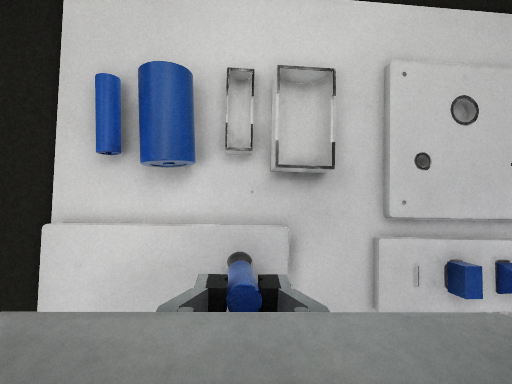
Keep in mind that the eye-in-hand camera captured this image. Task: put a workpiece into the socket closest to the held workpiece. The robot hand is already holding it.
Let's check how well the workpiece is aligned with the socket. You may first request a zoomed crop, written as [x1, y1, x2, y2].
[200, 220, 300, 320]
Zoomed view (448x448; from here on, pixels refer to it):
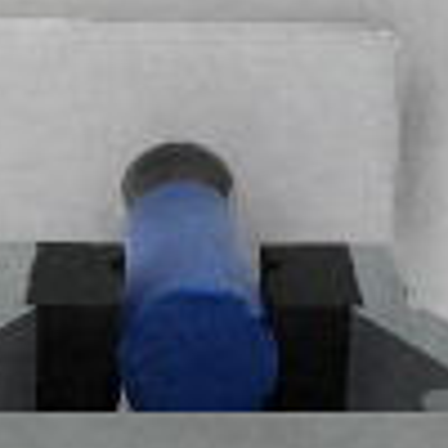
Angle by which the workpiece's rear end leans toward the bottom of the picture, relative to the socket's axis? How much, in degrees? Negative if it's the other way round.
1
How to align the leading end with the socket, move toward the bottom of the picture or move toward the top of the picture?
up
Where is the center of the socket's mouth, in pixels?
(177, 202)
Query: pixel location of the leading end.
(181, 236)
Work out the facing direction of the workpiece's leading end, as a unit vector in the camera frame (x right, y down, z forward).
[-0.09, 0.03, 1.00]
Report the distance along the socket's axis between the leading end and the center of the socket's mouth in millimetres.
Hard to tell when looking along the axis: about 0 to 7 mm. A side view would help.
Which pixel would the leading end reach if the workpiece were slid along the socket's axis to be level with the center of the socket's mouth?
(180, 230)
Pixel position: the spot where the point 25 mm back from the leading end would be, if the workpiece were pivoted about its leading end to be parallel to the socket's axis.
(188, 286)
